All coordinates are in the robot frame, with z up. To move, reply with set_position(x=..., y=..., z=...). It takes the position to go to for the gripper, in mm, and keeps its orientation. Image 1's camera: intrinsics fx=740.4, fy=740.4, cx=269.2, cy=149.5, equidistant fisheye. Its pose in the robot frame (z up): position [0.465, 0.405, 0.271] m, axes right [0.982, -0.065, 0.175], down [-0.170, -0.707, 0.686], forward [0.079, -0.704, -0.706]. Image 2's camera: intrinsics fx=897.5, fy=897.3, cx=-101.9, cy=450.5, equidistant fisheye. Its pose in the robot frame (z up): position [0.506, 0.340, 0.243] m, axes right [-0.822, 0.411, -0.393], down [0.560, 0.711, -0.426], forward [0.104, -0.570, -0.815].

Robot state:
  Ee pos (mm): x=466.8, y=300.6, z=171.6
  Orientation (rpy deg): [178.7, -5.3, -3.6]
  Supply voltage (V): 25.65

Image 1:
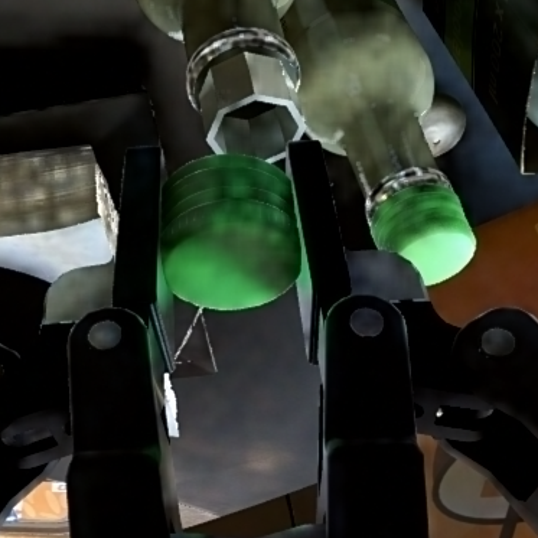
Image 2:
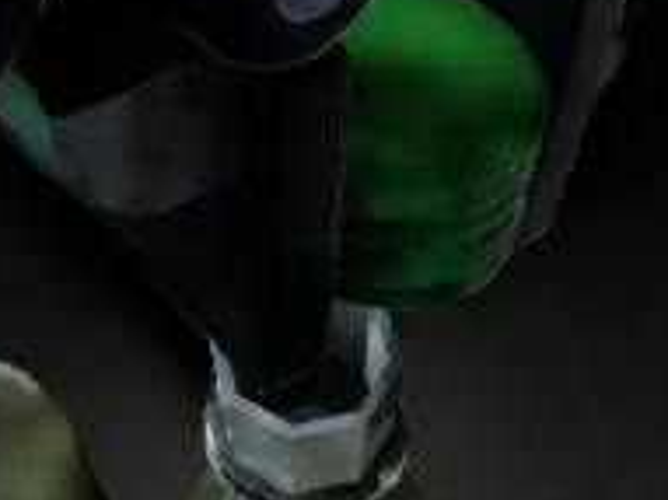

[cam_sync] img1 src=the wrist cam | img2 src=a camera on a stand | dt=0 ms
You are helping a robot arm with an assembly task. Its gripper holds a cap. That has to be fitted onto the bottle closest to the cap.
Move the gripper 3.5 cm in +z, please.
set_position(x=466.8, y=300.6, z=206.6)
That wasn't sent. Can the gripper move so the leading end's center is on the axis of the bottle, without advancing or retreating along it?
set_position(x=475.2, y=299.8, z=171.6)
